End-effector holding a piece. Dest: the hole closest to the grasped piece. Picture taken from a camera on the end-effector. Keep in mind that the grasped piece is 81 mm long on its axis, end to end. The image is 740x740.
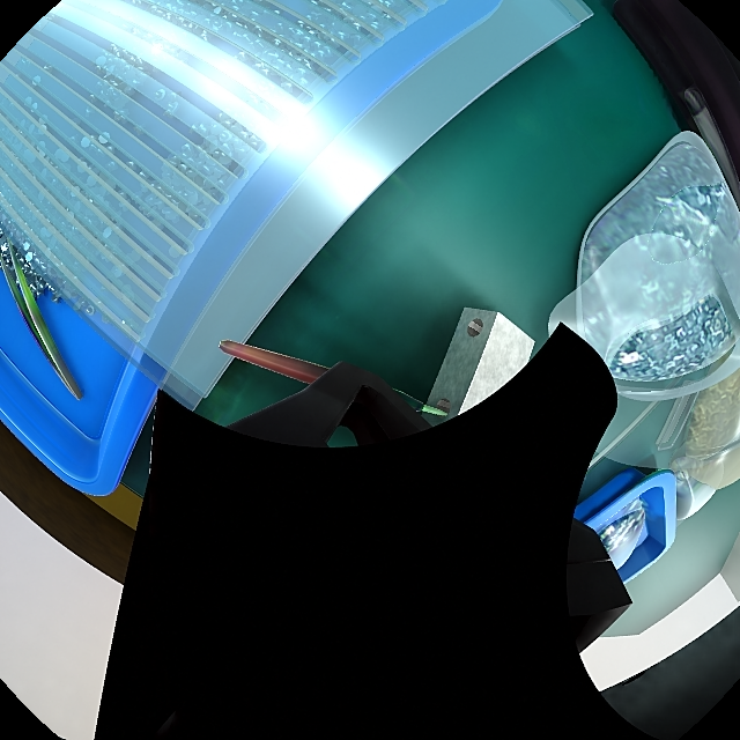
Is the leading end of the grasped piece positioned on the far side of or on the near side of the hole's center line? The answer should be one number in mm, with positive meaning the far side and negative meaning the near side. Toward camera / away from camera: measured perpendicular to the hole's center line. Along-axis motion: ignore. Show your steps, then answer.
Leading end at [446, 414], hole at [442, 408]
Gap along the axis ≈ 2.5 mm
Pushed straight in, it lands at [450, 415]
Its miss has a component of 9.3 px to the near side
Scale that way ≈ 1.94 px/mm
Offset = 9.3 / 1.94 = 4.8 mm
So: -4.8

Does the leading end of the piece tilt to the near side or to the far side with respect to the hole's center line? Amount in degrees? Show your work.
Leading end at [446, 414]
50 mm back along its center line: [325, 377]
If it were straight, that would be at [329, 375]
The difference has a component of 3.5 px to the far side
At about 1.58 px/mm, that's 3.5 / 1.58 = 2.2 mm
Its rear end leans asin(2.2 / 50) = 3° that way, so its leading end points to the near side
So: near side, 3°

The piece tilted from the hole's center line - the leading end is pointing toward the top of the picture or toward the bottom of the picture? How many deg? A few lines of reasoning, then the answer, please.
Leading end at [446, 414]
50 mm back along its center line: [325, 377]
If it were straight, that would be at [329, 375]
The difference has a component of 3.6 px toward the bottom of the picture
At about 3.55 px/mm, that's 3.6 / 3.55 = 1.0 mm
Its rear end leans asin(1.0 / 50) = 1° that way, so its leading end points toward the top of the picture
So: up, 1°

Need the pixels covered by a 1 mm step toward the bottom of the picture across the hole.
2.6
